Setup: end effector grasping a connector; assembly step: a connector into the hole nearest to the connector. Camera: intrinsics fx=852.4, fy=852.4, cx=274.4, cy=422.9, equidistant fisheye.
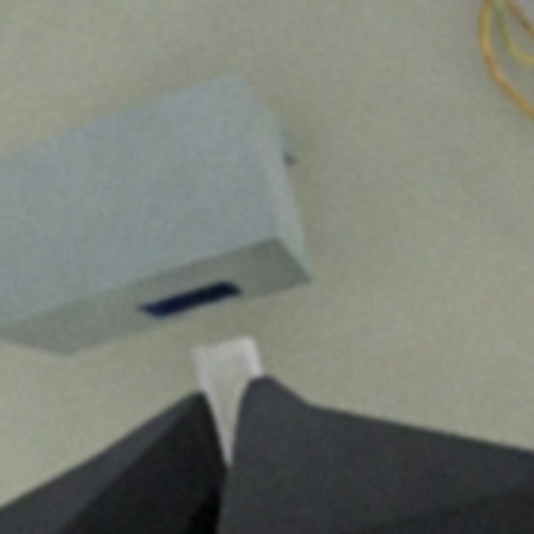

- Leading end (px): (221, 341)
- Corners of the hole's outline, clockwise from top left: (139, 307), (224, 281), (241, 293), (162, 317)
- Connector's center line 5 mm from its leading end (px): (230, 375)
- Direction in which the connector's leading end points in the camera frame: [-0.24, -0.97, 0.07]
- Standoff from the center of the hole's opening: 0.007 m
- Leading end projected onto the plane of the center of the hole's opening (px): (210, 293)
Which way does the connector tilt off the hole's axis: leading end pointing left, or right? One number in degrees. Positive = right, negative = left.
0
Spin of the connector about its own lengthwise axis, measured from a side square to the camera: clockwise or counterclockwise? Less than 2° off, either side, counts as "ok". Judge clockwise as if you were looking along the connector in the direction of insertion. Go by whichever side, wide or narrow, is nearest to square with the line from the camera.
Counterclockwise
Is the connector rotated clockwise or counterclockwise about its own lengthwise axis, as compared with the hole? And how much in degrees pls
10° counterclockwise
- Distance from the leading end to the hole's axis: 0.003 m
